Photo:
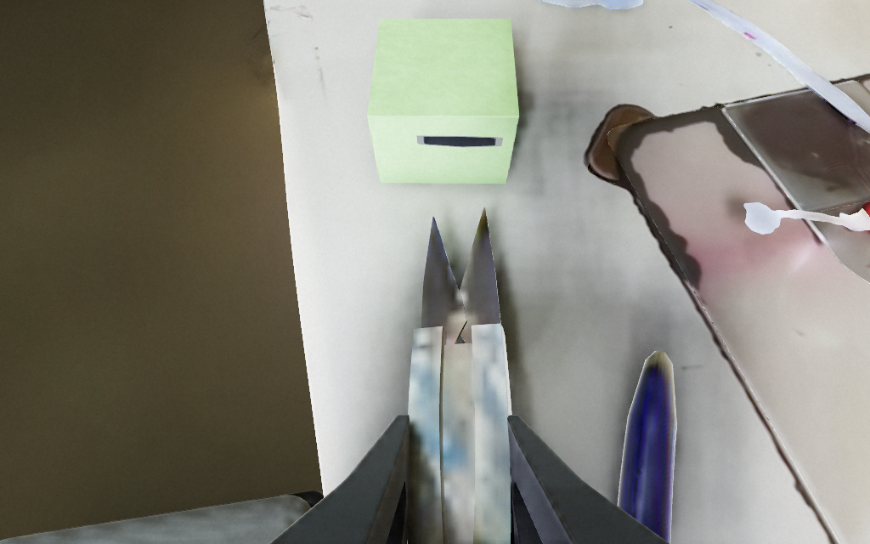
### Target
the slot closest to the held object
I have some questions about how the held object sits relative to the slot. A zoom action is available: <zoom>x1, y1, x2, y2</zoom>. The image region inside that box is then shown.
<zoom>220, 70, 670, 520</zoom>
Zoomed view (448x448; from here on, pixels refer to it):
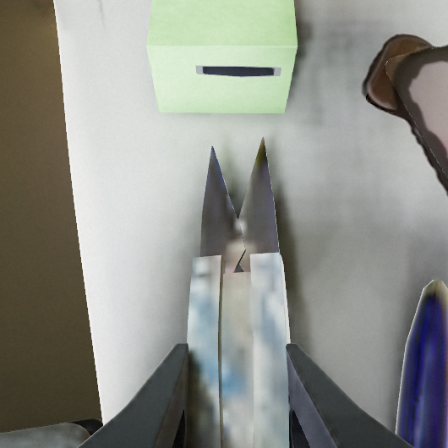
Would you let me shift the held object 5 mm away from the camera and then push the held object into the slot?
Not yet. That move goes the wrong way. Swing the held object's back end 3° away from the camera, pivoting on its leading end. Move the held object 5 mm toward the camera. Then slide it straight in.
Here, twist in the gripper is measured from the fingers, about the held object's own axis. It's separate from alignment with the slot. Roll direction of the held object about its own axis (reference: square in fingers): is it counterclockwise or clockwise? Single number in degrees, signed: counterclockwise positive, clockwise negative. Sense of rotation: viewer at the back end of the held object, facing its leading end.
13
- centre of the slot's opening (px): (238, 71)
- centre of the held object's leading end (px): (237, 141)
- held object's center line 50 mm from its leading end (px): (240, 292)
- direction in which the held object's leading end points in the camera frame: [0.01, -0.86, 0.51]
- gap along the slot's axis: 24 mm
